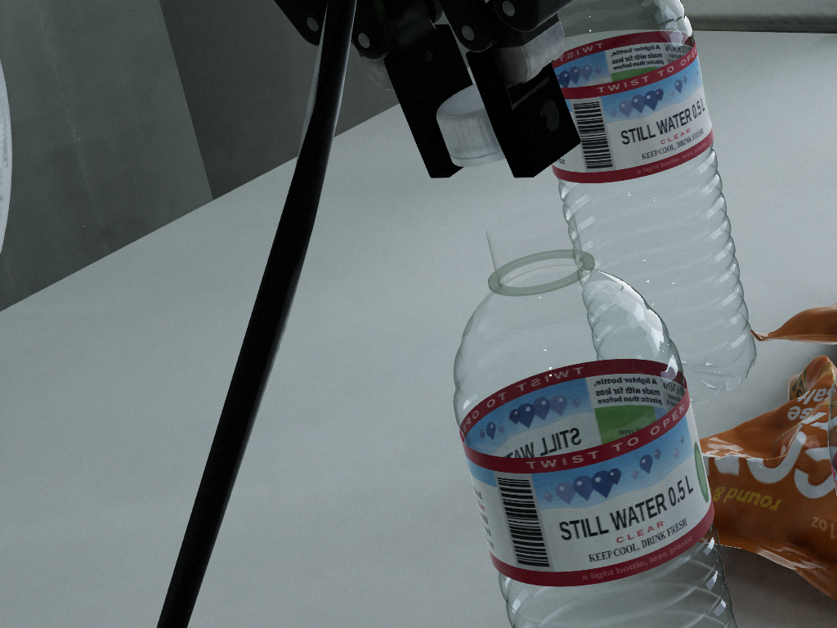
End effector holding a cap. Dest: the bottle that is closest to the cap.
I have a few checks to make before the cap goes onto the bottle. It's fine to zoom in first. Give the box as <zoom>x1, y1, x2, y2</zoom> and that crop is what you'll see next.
<zoom>360, 80, 640, 360</zoom>
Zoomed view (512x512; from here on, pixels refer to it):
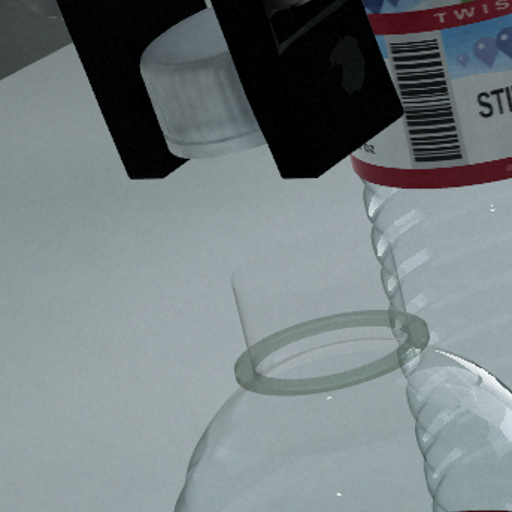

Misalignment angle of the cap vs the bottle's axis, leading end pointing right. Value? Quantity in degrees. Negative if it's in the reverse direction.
+7

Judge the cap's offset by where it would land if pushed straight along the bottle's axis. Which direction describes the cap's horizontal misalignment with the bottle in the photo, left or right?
Left

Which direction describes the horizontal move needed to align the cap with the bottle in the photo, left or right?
Right

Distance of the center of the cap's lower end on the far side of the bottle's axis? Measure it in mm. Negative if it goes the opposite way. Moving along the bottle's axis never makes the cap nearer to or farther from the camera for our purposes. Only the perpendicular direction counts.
+11.1

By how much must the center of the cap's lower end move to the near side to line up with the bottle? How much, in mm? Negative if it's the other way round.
+11.1

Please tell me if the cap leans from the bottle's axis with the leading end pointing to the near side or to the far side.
far side

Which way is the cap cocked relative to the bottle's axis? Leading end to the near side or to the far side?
far side

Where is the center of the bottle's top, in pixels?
(330, 346)

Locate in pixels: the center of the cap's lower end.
(256, 114)

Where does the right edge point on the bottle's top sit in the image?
(428, 324)

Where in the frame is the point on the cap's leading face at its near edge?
(263, 144)

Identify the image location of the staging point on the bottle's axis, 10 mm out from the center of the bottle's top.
(316, 284)

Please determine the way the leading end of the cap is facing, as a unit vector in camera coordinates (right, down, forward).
[0.35, 0.87, 0.36]

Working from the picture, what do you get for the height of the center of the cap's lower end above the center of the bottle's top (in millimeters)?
34.3 mm

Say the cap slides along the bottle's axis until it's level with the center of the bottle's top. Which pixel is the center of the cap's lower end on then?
(305, 327)
